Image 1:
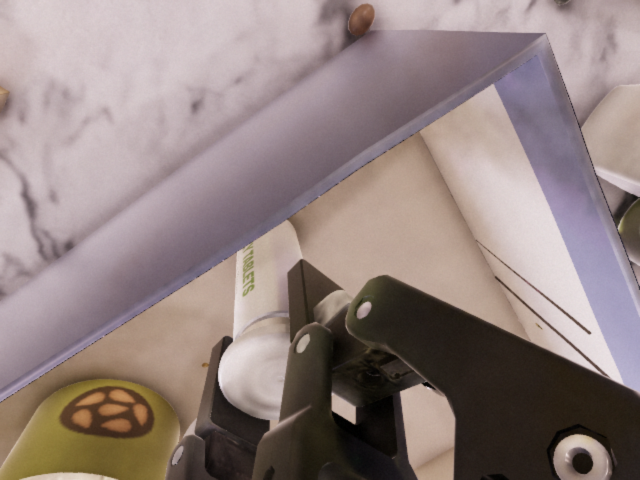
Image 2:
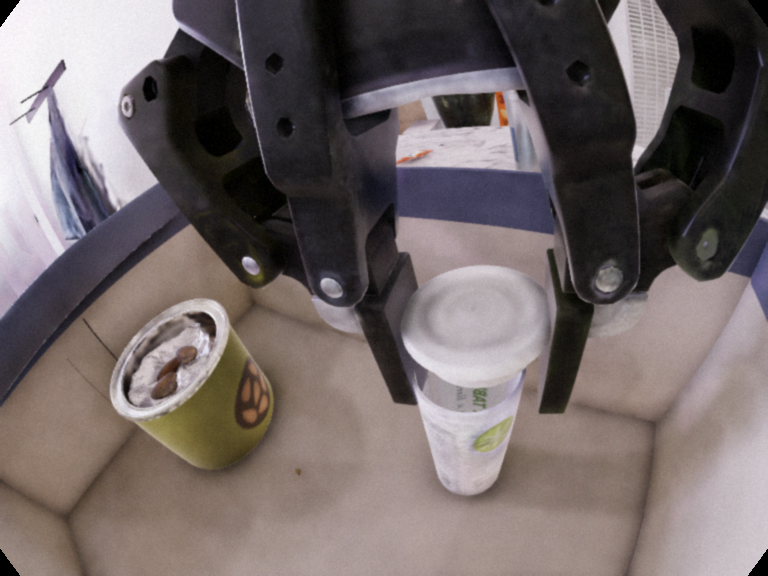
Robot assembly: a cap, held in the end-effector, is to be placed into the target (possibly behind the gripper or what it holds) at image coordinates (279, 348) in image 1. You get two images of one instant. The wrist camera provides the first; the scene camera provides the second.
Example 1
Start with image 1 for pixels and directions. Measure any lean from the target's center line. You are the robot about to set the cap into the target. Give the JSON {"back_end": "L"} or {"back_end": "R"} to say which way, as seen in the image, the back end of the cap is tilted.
{"back_end": "L"}
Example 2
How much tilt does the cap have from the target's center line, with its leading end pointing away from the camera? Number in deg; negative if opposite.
-1
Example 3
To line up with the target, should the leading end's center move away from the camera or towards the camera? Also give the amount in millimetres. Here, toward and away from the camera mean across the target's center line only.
Away, 3.5 mm
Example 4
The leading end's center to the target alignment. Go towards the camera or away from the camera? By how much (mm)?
Away, 3.5 mm
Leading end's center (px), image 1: (280, 352)
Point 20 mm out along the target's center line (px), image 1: (284, 394)
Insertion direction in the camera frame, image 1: [-0.16, -0.43, 0.89]
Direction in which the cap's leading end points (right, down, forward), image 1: [-0.09, -0.45, 0.89]
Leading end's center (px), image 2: (479, 341)
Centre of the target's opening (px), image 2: (468, 364)
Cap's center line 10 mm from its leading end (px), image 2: (476, 311)
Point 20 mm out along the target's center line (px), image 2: (465, 307)
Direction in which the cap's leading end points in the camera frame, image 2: [0.26, 0.79, 0.56]
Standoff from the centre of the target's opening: 6.4 mm
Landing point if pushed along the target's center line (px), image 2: (479, 357)
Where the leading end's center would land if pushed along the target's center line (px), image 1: (278, 339)
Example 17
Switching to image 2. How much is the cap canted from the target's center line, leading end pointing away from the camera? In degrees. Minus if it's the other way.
-3
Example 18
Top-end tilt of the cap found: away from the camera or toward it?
The top end is tilted 3° away from the camera.
